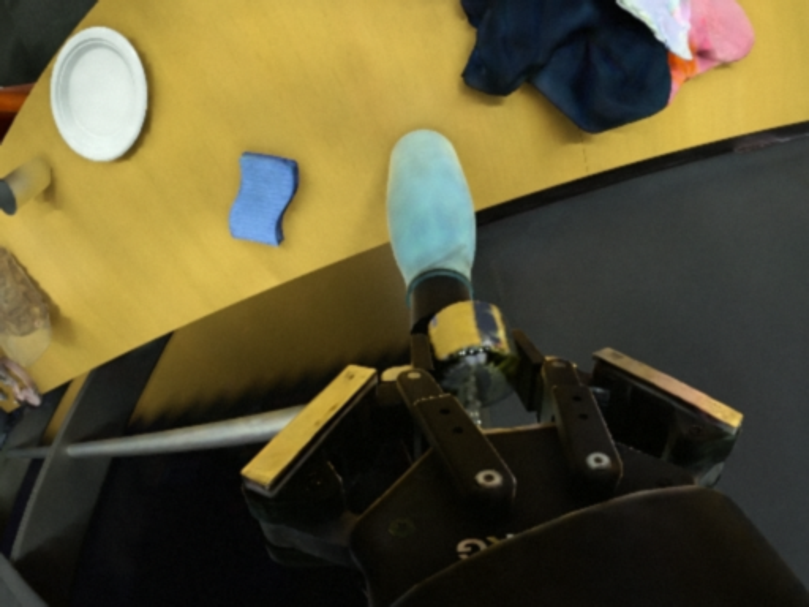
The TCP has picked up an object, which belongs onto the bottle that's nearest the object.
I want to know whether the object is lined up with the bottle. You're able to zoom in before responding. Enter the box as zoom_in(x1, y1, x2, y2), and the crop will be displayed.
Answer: zoom_in(400, 250, 580, 430)
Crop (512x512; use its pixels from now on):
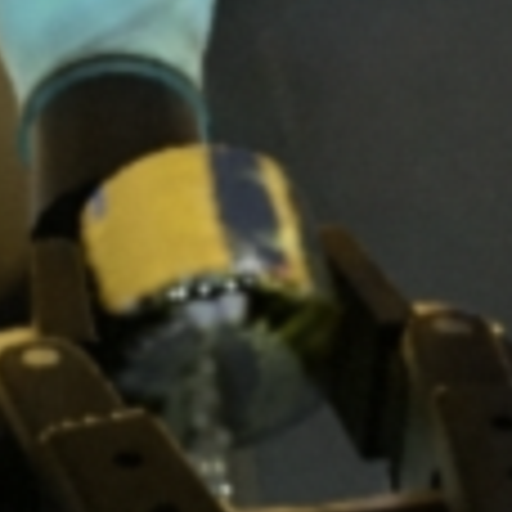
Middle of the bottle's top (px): (125, 245)
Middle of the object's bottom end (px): (193, 240)
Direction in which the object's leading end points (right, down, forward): [0.00, -0.60, 0.80]
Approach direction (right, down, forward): [0.00, -0.66, 0.75]
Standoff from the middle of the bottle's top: 10.0 mm
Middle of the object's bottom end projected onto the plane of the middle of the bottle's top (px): (186, 197)
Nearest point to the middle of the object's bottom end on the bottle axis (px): (129, 288)
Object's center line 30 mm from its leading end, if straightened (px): (217, 390)
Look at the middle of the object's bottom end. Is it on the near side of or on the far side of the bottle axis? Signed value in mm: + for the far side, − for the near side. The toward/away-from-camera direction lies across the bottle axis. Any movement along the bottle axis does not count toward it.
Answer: -9.7
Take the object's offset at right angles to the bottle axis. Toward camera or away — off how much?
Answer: 9.7 mm toward the camera.
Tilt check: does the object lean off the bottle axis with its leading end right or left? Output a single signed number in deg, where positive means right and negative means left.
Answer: -1
